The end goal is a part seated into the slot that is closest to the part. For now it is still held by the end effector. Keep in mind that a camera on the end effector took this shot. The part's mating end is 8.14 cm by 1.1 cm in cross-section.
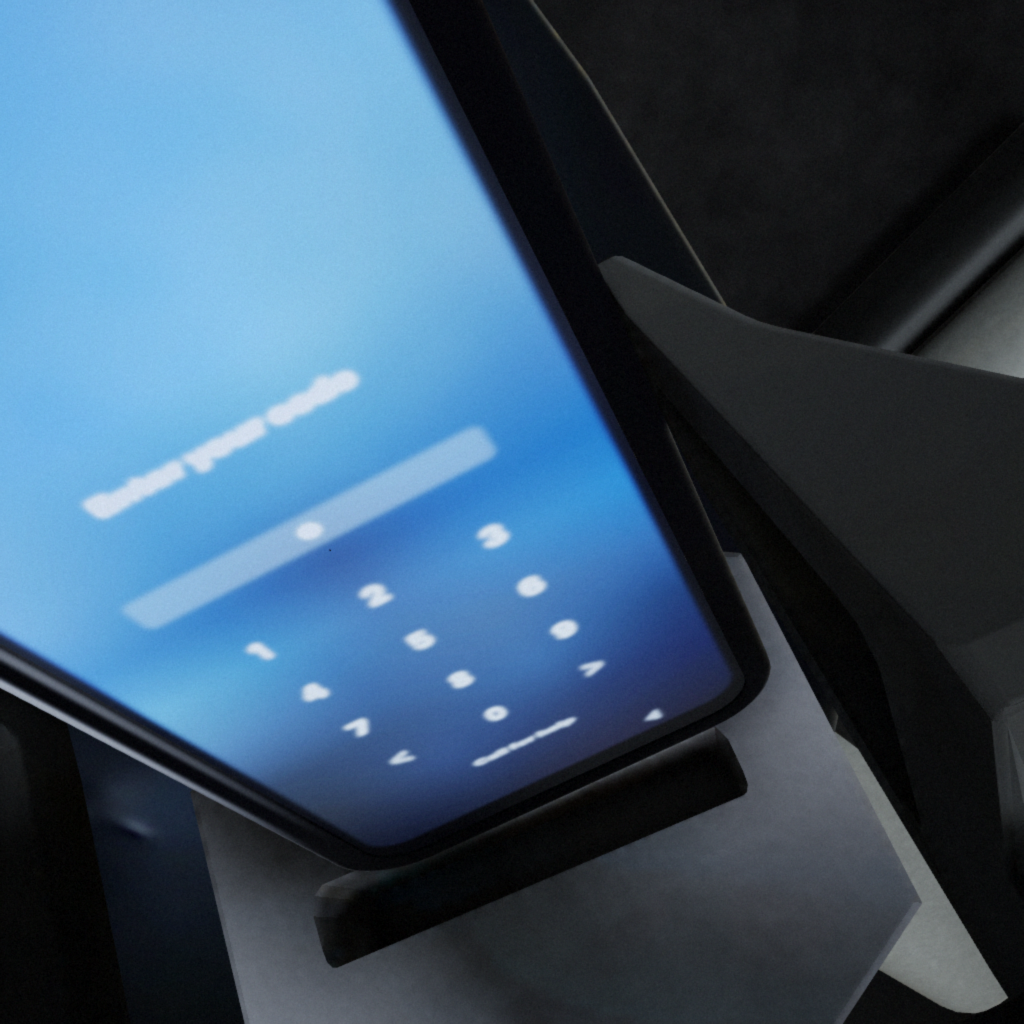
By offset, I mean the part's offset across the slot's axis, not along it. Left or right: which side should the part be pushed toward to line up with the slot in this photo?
left

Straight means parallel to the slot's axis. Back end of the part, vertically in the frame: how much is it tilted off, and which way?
11°, up

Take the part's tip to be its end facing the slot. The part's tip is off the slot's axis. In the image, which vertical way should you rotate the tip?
Up

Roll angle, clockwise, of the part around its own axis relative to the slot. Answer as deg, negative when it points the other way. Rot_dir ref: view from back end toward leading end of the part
0

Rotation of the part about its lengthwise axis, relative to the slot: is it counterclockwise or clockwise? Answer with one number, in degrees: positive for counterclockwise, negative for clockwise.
0

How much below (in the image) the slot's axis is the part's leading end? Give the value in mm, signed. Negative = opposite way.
-11.2

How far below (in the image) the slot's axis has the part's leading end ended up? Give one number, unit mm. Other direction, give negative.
-11.2

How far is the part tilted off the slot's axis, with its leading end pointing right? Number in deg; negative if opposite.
10

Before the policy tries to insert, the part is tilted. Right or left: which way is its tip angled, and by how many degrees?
Right, 10 degrees
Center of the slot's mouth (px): (524, 842)
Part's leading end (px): (564, 769)
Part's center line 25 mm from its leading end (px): (512, 717)
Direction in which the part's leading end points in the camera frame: [0.37, 0.52, 0.77]
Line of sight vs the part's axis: 27°

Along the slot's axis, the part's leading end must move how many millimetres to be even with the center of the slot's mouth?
Can't tell exactly when looking along the axis: roughly 1 to 22 mm. A side view would help.
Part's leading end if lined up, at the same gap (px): (509, 836)
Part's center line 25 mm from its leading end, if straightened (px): (539, 746)
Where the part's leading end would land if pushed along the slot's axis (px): (575, 780)
